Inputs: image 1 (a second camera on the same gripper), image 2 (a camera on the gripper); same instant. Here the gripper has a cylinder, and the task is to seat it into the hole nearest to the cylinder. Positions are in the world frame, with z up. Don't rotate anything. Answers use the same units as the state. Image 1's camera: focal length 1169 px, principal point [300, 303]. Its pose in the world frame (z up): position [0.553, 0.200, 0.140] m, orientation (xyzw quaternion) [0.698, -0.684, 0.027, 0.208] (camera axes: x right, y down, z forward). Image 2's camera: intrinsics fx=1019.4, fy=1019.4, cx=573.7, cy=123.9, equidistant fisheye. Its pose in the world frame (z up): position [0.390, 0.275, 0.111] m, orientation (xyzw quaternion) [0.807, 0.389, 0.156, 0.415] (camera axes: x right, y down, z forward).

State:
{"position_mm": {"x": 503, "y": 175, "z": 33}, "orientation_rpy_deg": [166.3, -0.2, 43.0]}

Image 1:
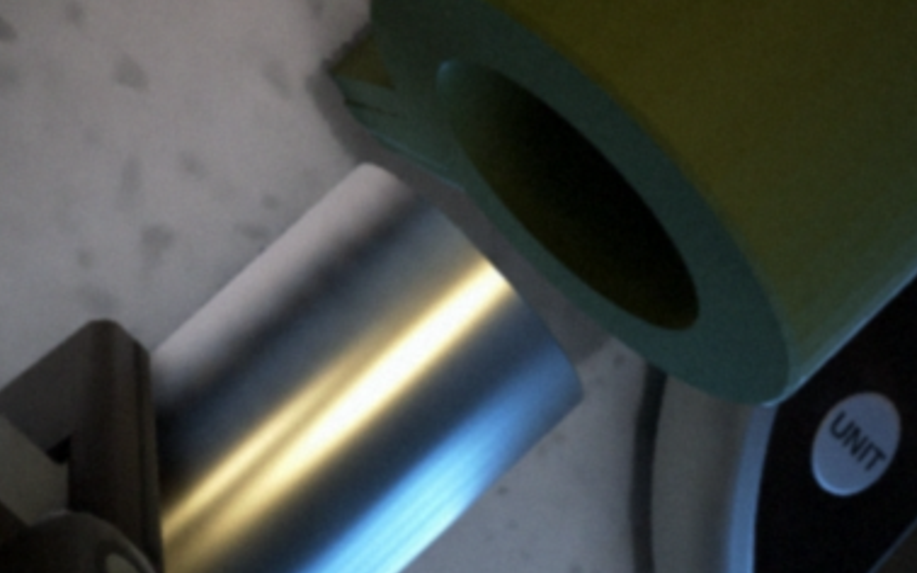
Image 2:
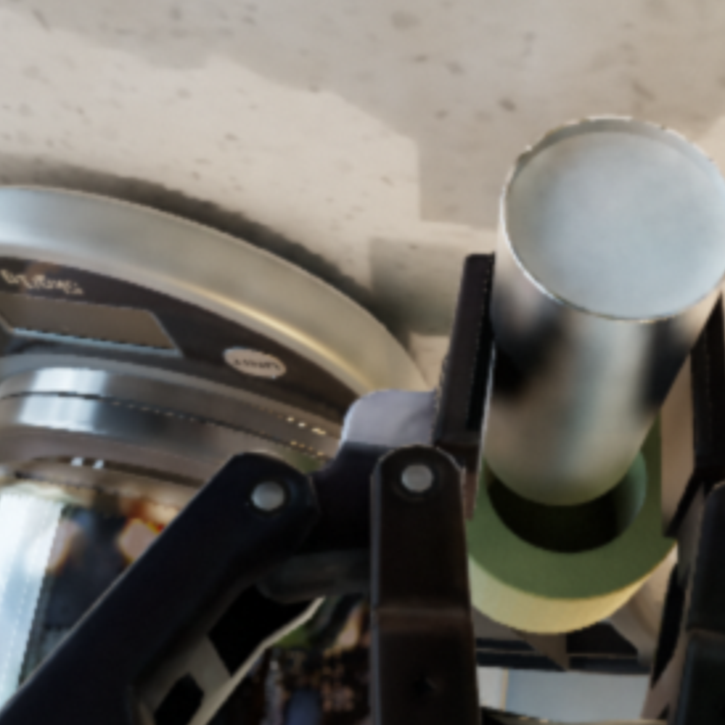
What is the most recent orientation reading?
[166.3, -0.2, 43.0]

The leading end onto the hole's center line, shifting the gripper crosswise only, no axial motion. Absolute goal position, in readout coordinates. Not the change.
{"x": 505, "y": 177, "z": 39}

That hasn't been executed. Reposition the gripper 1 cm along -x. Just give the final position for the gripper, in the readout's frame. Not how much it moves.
{"x": 493, "y": 175, "z": 33}
